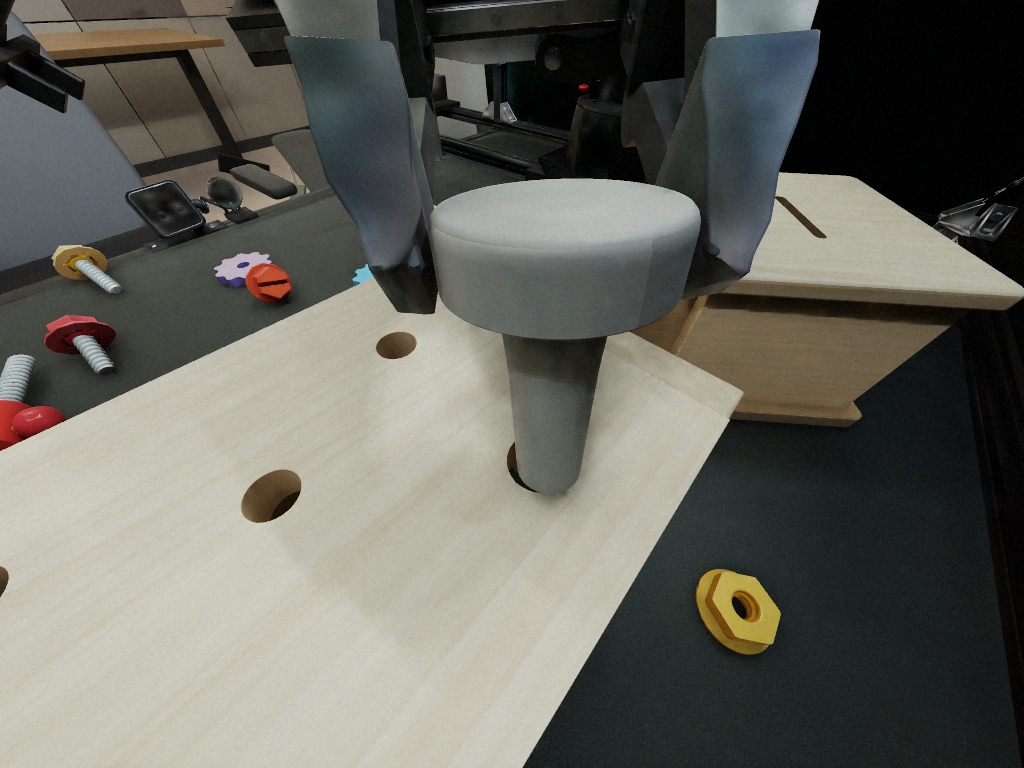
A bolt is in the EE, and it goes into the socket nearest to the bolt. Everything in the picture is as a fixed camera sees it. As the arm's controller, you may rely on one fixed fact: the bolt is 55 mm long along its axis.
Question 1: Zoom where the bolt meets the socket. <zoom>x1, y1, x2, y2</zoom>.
<zoom>420, 250, 750, 580</zoom>
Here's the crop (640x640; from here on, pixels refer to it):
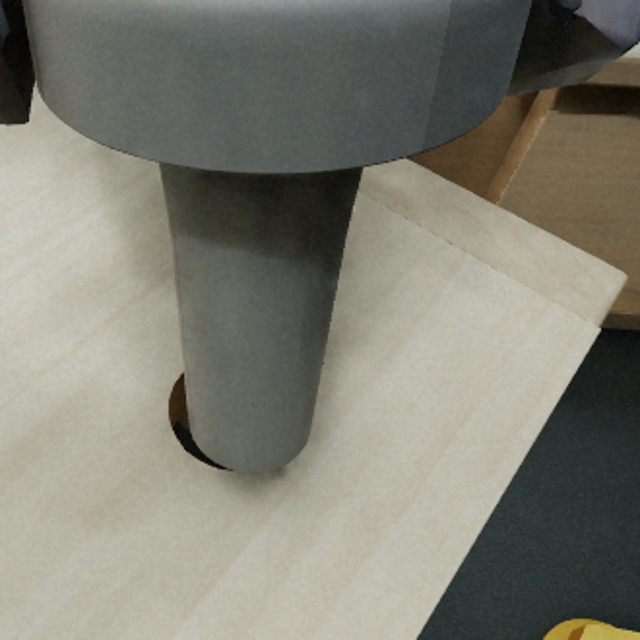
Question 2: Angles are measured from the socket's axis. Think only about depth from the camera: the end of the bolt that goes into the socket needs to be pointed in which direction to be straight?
Away from the camera
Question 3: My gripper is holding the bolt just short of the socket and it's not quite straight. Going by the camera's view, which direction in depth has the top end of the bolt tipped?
Away from the camera
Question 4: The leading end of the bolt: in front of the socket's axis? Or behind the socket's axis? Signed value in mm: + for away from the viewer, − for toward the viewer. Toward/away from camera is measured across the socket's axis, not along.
-2.5
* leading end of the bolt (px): [249, 420]
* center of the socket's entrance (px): [232, 408]
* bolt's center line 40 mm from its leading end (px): [261, 115]
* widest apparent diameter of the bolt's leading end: 123 px
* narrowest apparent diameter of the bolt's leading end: 100 px
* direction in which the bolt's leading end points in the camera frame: [0.04, 0.77, 0.64]
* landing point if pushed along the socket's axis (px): [247, 430]
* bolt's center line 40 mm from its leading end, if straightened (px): [305, 169]
